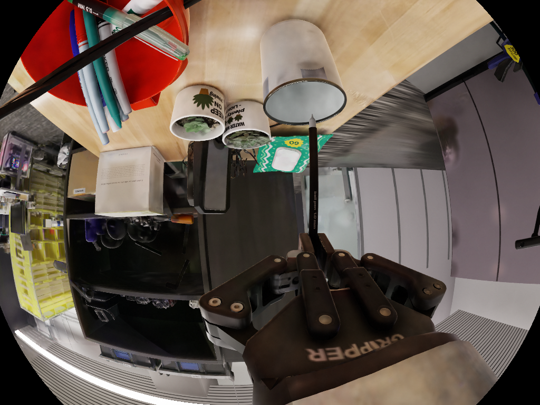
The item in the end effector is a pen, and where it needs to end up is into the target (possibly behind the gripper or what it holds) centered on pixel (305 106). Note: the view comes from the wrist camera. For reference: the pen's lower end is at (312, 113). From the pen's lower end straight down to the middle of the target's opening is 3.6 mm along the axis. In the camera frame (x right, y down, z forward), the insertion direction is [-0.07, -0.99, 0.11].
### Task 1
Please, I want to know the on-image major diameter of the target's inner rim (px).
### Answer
79 px
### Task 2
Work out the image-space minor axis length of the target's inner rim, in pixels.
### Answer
43 px
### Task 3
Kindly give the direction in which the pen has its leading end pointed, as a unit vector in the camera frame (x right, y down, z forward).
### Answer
[0.02, -1.00, 0.05]
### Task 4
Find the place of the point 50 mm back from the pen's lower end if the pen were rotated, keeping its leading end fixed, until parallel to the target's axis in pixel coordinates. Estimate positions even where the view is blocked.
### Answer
(320, 166)
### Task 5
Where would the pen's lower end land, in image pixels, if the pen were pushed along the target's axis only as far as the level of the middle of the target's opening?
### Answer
(311, 110)
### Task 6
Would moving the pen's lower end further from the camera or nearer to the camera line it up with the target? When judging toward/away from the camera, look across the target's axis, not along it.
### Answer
Nearer
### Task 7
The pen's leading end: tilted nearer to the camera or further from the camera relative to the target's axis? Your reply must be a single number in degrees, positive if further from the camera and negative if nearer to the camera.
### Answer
-1
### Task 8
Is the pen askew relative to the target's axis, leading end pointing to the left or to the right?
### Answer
Right
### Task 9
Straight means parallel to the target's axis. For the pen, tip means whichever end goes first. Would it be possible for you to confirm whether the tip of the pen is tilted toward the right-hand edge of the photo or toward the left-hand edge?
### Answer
It is tilted toward the right-hand edge.
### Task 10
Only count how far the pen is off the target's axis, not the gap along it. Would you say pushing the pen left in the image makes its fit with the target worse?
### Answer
No
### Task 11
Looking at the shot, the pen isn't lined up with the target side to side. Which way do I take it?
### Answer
Left
